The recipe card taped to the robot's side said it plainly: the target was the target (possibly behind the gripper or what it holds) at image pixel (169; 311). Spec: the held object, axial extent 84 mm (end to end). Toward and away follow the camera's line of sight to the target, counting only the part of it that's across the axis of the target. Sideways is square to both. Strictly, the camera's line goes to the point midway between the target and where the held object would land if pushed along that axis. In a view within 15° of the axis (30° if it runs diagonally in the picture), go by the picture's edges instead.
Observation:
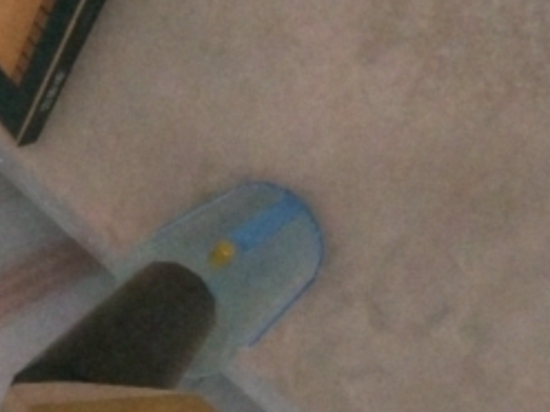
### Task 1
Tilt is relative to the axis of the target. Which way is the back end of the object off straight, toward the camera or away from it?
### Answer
Toward the camera, by 14°.
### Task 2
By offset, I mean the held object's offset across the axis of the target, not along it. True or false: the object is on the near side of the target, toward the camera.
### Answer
True
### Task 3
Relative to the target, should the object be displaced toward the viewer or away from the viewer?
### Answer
Away from the viewer
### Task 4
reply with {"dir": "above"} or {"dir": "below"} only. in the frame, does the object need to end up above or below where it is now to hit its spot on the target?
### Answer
{"dir": "below"}
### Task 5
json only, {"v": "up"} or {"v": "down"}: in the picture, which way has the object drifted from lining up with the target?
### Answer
{"v": "up"}
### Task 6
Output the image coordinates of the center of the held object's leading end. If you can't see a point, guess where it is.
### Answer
(169, 307)
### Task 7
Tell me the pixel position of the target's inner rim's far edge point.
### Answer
(134, 337)
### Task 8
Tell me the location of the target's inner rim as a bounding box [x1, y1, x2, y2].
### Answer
[119, 250, 226, 372]
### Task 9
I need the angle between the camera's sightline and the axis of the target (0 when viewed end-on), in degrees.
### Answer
46
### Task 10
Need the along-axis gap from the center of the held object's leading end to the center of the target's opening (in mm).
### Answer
5.4
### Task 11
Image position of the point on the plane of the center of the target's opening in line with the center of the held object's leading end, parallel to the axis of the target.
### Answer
(178, 300)
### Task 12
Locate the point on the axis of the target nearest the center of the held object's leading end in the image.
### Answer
(160, 318)
